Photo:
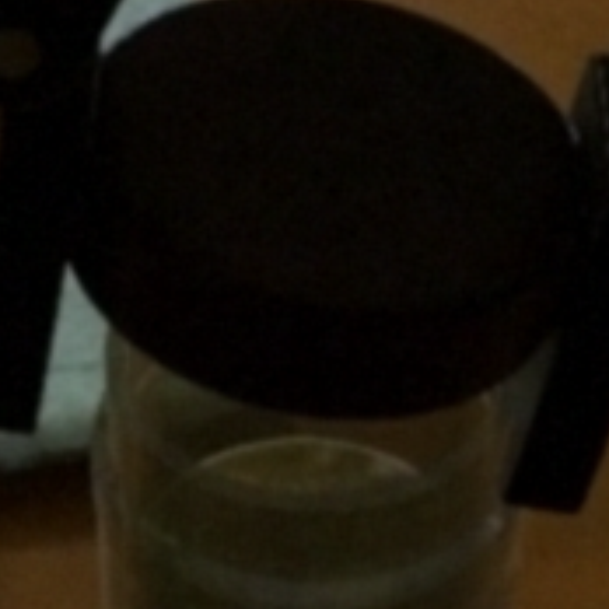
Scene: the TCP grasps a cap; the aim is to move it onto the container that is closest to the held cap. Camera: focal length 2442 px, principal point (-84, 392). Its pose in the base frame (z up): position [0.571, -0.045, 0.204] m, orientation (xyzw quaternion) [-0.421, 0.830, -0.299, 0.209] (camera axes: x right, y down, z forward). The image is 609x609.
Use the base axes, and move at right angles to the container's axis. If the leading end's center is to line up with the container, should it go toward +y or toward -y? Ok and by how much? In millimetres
0.6 mm -y
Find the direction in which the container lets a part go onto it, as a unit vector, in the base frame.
[0.00, 0.00, -1.00]
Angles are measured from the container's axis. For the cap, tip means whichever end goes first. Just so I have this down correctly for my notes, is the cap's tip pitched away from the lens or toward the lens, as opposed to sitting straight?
Toward
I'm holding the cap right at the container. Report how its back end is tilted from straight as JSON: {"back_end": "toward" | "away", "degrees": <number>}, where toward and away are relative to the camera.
{"back_end": "away", "degrees": 4}
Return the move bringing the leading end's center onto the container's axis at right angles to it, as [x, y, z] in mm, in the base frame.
[-0.5, -0.6, 0.0]
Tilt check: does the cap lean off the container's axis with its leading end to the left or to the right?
left
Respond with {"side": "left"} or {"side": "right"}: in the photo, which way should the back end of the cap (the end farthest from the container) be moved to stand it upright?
{"side": "left"}
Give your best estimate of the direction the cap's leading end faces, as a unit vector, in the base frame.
[0.06, 0.17, -0.98]
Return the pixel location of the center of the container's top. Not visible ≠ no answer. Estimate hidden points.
(312, 350)
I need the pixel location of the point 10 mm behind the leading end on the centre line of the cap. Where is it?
(330, 156)
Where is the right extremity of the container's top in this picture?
(528, 356)
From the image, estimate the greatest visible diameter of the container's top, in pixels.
421
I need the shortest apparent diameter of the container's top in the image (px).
299
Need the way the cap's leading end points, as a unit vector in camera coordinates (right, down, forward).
[-0.08, 0.70, 0.71]
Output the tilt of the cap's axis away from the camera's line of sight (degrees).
50
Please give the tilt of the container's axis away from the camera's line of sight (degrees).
43
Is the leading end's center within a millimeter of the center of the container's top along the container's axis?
no
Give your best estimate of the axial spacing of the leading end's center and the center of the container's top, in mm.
13.6
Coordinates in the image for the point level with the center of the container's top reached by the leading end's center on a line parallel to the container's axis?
(304, 350)
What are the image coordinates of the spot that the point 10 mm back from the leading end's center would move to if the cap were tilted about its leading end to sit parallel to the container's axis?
(309, 159)
